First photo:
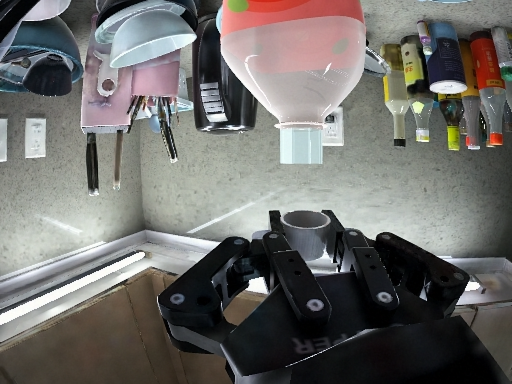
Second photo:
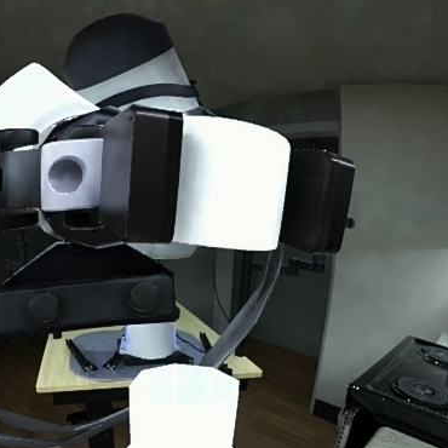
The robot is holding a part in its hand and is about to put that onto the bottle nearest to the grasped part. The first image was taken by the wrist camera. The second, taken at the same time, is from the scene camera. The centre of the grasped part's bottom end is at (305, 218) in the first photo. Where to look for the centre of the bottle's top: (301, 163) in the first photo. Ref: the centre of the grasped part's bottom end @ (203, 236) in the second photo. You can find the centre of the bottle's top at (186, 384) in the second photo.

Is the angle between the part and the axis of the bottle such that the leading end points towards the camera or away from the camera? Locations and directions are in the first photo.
towards

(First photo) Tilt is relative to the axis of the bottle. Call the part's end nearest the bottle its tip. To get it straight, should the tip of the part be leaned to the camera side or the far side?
Lean it 8.5° to the far side.

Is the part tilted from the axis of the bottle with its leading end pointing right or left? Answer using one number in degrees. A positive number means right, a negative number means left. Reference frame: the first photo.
1.9

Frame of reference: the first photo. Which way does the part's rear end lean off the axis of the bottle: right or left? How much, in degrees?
left, 1.9°

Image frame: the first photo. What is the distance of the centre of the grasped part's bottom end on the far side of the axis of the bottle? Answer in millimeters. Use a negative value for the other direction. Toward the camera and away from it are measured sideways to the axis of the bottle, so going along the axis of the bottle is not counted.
0

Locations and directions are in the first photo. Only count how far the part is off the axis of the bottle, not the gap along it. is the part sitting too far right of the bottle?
yes
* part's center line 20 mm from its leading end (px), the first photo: (303, 245)
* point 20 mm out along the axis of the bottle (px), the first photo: (300, 195)
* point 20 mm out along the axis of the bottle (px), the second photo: (190, 300)
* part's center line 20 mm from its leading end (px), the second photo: (212, 147)
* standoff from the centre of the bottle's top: 34 mm
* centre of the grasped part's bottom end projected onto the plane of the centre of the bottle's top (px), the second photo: (196, 380)
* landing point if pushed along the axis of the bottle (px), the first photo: (306, 163)

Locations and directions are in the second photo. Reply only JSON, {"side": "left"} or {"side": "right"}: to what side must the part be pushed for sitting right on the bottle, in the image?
{"side": "left"}
